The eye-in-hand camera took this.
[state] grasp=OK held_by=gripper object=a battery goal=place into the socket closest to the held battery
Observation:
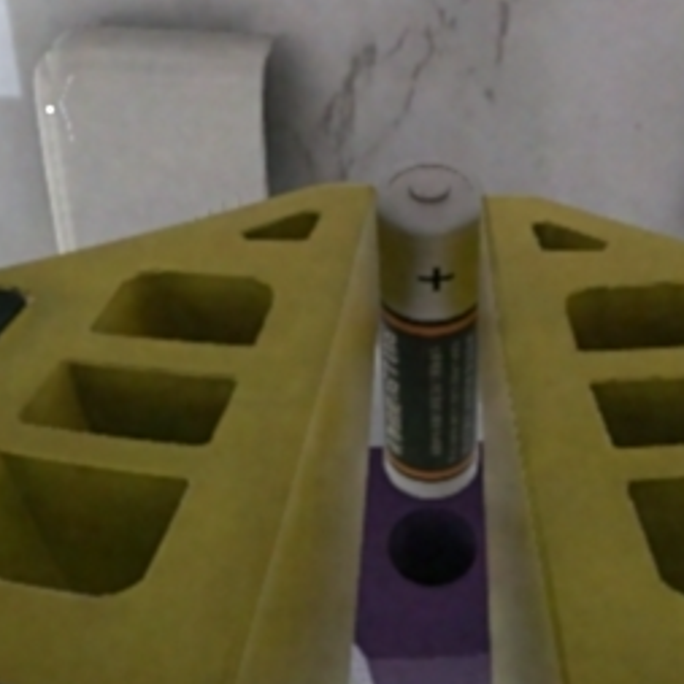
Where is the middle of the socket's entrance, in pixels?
[432, 546]
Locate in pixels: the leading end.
[431, 464]
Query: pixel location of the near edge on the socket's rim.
[432, 586]
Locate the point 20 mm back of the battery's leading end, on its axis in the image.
[430, 359]
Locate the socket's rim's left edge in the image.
[386, 546]
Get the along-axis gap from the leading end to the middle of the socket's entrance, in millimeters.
21
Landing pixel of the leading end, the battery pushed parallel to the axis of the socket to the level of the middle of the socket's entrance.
[431, 522]
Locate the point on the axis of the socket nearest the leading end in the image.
[432, 491]
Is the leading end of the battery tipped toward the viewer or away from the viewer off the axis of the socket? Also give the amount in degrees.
10.8 degrees toward
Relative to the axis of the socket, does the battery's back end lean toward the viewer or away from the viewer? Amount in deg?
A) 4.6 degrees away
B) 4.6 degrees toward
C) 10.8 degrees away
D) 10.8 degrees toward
C
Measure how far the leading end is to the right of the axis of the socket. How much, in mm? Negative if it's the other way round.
0
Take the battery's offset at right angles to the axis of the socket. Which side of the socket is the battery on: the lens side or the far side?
the far side
